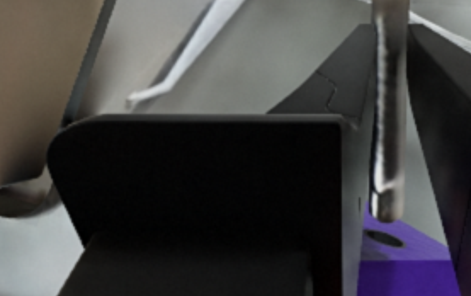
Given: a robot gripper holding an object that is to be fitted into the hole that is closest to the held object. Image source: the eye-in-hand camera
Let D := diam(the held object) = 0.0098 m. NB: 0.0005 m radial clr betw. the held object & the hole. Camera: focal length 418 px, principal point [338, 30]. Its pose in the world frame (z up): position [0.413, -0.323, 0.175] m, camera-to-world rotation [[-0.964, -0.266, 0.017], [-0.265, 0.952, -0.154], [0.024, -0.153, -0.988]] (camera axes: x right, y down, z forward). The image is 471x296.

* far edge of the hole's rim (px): [386, 233]
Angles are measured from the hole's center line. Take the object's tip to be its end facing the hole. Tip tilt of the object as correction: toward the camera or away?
As correction, the tip should be tilted 21° toward the camera.
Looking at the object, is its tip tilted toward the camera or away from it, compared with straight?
away
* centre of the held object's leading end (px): [385, 217]
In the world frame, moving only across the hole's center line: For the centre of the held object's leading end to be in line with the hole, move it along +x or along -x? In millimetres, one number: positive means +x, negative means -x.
-2.1
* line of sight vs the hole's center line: 75°
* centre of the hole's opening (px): [384, 238]
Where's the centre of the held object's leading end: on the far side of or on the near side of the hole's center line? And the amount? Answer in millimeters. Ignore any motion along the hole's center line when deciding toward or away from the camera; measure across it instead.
5.0 mm to the near side
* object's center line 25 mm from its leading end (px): [387, 134]
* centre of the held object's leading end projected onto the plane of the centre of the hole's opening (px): [379, 241]
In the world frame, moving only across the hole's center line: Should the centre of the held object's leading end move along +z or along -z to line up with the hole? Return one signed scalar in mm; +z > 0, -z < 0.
-4.6
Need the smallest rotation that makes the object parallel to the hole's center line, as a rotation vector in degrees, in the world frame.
[18, 0, -15]
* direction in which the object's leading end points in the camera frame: [0.00, 0.99, 0.16]
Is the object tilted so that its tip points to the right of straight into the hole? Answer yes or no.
yes
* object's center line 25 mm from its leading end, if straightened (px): [406, 130]
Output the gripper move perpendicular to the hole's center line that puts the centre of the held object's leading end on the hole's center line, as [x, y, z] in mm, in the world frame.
[-2.1, 0.0, -4.6]
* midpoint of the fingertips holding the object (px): [384, 42]
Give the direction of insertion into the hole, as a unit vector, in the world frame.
[0.00, 1.00, 0.00]
